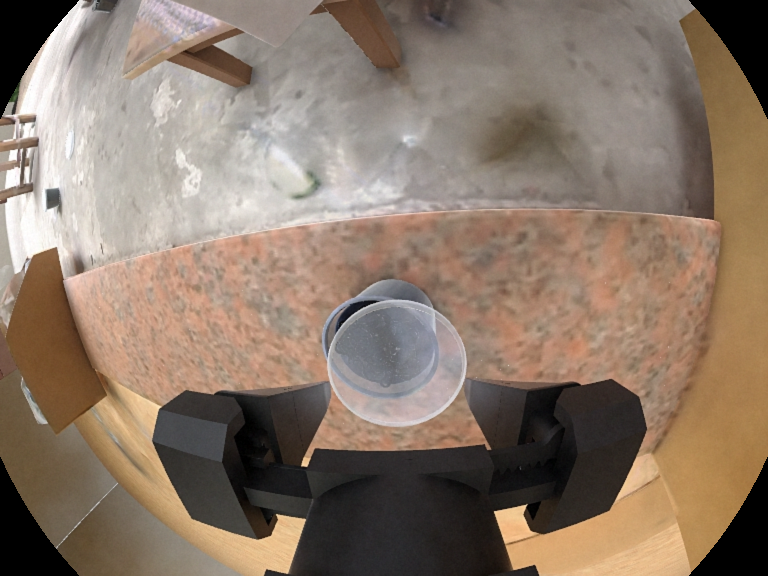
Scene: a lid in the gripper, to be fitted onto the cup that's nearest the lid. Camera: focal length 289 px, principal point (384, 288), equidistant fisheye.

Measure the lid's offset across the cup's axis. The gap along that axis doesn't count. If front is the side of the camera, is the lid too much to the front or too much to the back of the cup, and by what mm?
Too much to the front, 5.6 mm.

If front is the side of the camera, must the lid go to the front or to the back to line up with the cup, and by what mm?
To the back, 5.6 mm.

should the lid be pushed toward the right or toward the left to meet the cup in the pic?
toward the left

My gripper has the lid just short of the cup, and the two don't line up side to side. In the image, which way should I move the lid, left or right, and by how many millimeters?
Left, 14.2 mm

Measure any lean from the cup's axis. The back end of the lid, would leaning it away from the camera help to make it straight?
Yes

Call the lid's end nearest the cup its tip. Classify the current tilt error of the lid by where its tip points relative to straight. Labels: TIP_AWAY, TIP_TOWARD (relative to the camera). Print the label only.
TIP_AWAY

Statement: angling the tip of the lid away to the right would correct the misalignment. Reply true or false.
true

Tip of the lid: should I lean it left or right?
Right.
